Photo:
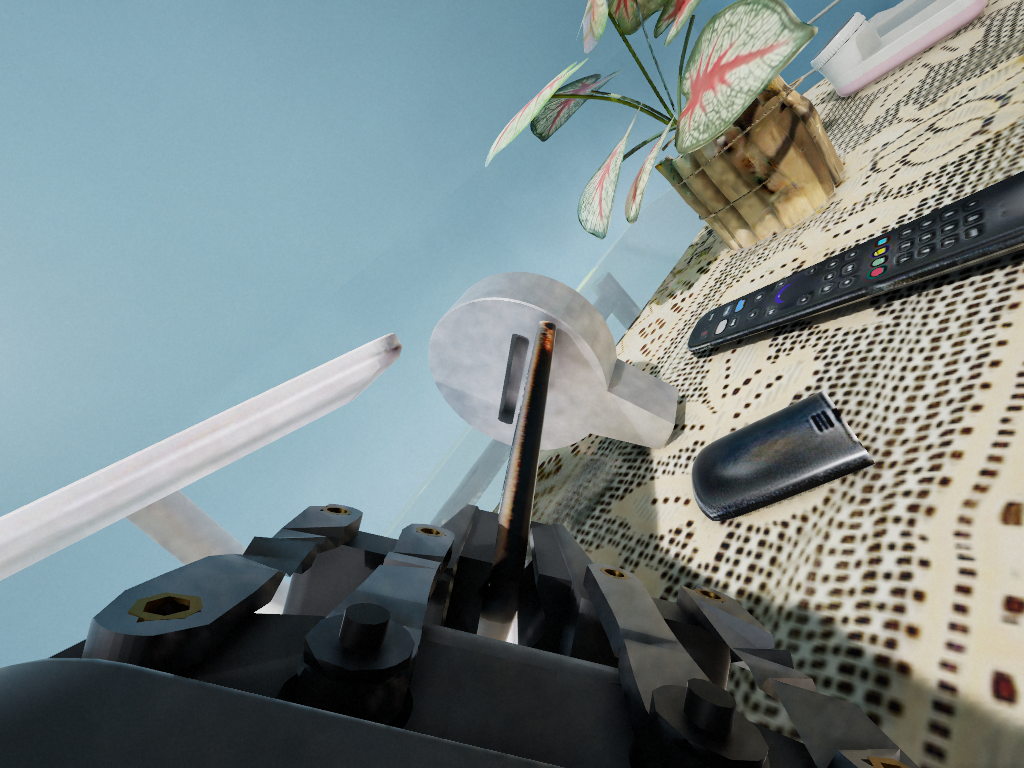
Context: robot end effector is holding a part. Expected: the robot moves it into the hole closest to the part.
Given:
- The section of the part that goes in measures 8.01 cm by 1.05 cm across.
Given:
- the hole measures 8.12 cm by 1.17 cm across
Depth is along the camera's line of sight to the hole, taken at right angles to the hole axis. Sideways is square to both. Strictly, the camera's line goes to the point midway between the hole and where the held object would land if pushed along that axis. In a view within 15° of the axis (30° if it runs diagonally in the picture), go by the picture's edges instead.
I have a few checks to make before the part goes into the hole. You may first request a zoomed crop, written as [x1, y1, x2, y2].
[120, 168, 720, 768]
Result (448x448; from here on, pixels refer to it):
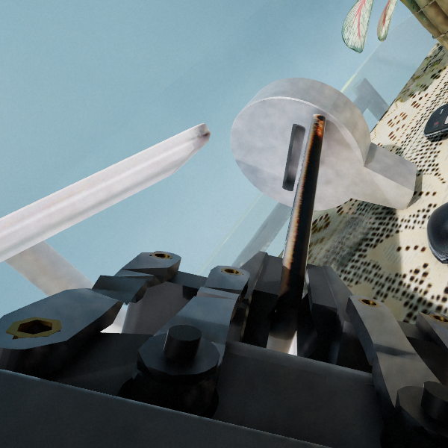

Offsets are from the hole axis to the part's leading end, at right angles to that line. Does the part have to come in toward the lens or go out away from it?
out

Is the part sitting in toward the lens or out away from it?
in

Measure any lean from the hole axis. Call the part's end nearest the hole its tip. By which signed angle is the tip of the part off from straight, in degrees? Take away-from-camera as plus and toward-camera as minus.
+8°

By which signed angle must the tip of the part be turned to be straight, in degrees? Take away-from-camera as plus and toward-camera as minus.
-8°

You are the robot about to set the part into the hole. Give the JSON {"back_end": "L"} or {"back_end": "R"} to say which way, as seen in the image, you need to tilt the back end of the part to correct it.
{"back_end": "L"}
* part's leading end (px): (310, 151)
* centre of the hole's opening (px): (292, 160)
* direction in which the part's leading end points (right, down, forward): [0.15, -0.59, 0.79]
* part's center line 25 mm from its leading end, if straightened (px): (300, 170)
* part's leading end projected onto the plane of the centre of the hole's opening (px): (312, 147)
